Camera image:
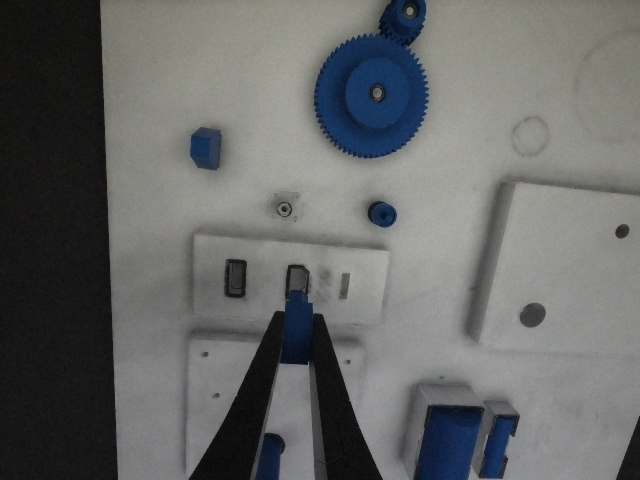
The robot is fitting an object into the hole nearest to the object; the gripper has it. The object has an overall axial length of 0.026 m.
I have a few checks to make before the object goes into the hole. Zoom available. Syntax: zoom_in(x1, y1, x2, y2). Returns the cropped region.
zoom_in(250, 240, 370, 360)
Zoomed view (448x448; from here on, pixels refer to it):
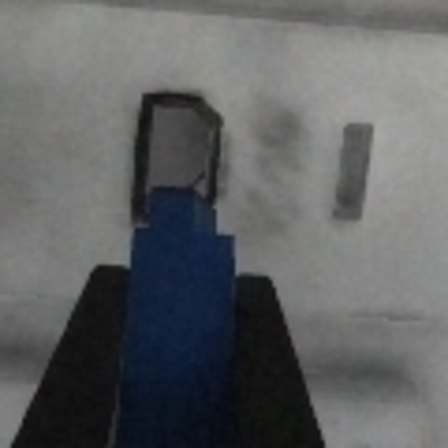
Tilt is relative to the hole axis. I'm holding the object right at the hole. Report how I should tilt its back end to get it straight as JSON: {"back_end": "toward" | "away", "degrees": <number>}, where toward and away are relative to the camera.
{"back_end": "toward", "degrees": 15}
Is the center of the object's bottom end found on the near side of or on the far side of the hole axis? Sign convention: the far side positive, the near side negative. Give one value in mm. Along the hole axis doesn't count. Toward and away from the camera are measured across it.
-3
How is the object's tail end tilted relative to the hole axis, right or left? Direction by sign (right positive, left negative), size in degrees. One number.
-2
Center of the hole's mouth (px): (179, 162)
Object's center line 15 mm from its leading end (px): (175, 324)
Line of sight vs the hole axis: 20°
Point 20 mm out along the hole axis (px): (179, 210)
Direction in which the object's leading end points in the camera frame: [-0.03, -0.47, 0.88]
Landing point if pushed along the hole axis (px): (179, 145)
